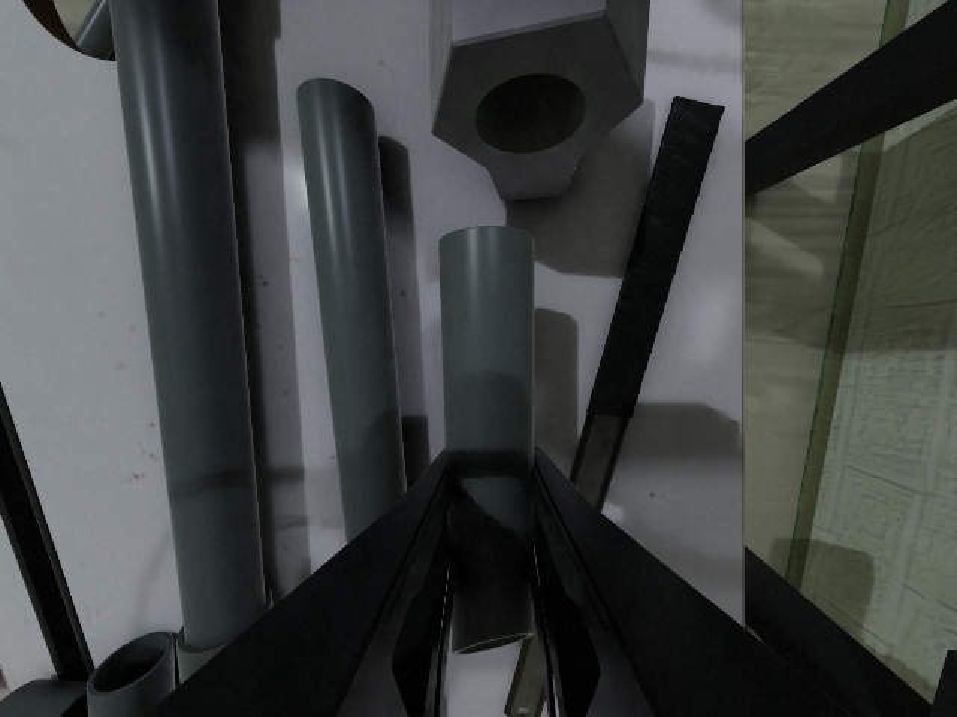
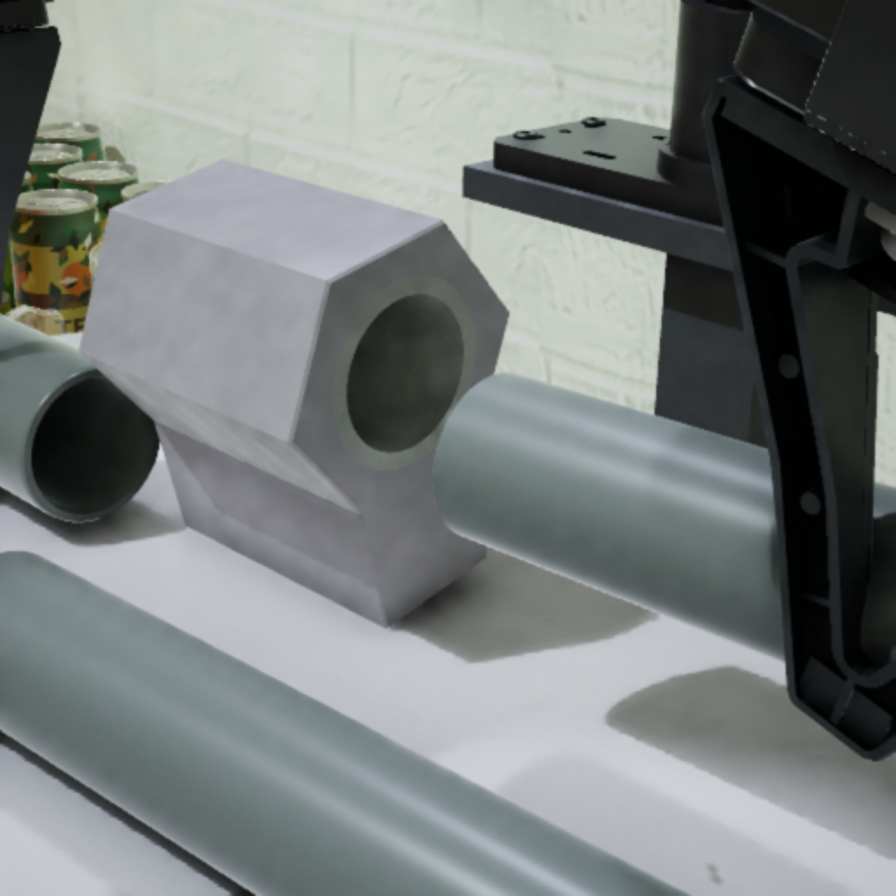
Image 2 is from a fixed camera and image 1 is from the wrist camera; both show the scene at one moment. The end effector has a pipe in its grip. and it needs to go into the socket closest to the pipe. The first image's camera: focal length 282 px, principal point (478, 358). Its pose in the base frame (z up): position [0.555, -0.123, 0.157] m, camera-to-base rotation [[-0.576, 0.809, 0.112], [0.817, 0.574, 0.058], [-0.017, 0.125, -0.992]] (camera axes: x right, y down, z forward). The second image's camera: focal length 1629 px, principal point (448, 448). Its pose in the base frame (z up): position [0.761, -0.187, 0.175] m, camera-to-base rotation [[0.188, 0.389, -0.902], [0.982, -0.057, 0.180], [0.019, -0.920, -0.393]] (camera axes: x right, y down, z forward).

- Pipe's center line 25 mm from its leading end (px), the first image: (487, 332)
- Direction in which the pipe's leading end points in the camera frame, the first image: [-0.02, -0.99, -0.10]
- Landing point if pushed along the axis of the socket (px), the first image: (486, 128)
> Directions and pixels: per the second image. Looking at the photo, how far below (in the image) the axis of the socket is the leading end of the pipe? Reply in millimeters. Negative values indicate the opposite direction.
+7.4
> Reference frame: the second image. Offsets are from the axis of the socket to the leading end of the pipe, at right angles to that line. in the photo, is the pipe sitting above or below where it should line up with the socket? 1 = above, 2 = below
2
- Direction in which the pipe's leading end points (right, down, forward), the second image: [-0.73, -0.26, 0.63]
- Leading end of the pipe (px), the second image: (489, 455)
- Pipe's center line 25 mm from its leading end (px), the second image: (619, 500)
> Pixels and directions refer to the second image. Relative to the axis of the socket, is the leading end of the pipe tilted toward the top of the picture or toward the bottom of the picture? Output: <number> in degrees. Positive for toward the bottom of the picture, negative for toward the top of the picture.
+2
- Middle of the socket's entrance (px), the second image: (407, 374)
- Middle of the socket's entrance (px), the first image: (528, 121)
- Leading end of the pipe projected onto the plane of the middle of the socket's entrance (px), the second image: (360, 404)
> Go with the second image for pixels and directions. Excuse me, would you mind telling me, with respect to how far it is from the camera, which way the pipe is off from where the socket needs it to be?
Too near the camera
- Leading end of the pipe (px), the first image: (486, 242)
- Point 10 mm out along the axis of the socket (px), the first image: (527, 163)
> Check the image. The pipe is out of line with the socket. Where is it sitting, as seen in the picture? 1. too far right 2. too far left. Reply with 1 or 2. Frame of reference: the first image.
2
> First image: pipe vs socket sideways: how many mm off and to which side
10.8 mm, left
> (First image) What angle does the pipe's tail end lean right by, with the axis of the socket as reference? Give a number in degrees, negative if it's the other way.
+1
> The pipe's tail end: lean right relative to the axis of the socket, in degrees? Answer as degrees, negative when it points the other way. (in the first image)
+1
